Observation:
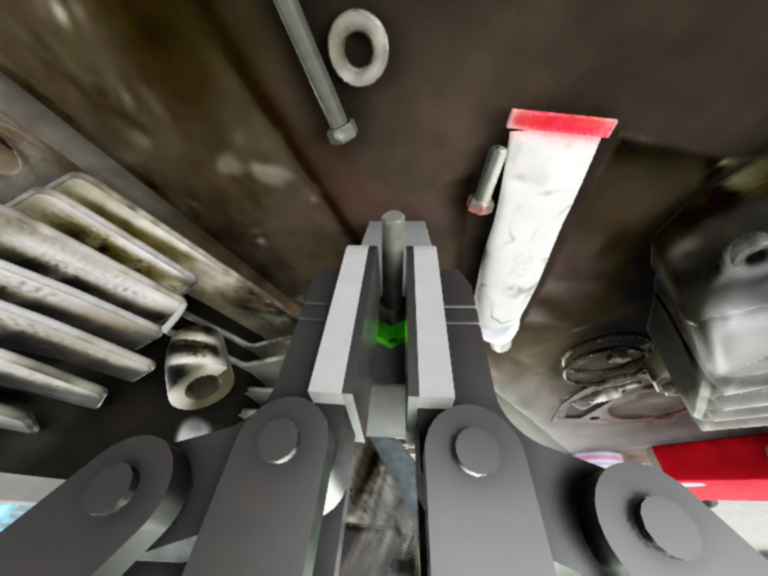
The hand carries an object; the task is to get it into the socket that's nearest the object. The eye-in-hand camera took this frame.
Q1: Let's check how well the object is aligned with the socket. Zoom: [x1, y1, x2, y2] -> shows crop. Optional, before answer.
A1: [300, 180, 500, 380]
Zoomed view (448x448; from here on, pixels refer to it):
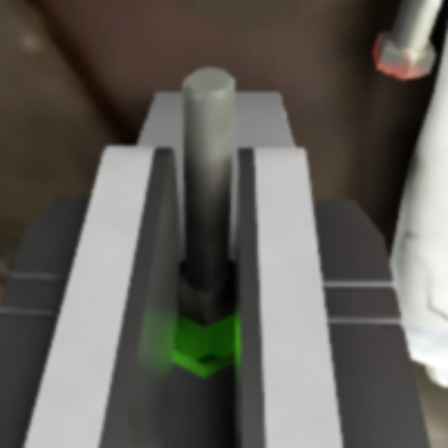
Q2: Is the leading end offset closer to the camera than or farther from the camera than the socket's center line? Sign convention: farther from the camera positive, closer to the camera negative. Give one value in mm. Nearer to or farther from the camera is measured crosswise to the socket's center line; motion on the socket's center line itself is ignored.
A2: 2.0
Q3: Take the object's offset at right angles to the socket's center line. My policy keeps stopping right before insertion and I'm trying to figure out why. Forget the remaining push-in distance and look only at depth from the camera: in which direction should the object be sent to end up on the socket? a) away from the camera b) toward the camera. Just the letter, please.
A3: b
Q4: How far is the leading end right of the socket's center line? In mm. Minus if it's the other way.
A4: 0.1
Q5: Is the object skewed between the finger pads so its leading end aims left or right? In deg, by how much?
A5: 0°
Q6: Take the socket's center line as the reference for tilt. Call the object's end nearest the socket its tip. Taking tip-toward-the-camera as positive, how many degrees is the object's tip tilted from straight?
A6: 5 degrees
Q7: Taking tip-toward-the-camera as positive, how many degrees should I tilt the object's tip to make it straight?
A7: -5 degrees
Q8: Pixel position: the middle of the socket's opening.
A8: [206, 318]
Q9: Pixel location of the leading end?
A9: [206, 300]
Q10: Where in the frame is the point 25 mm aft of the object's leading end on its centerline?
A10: [205, 125]
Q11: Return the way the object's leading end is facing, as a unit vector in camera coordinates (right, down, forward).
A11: [0.03, 0.74, 0.67]
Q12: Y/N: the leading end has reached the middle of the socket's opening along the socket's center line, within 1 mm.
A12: Yes
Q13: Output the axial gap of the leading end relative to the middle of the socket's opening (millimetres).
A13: 0.9 mm
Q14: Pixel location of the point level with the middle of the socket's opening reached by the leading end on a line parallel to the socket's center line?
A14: [206, 305]
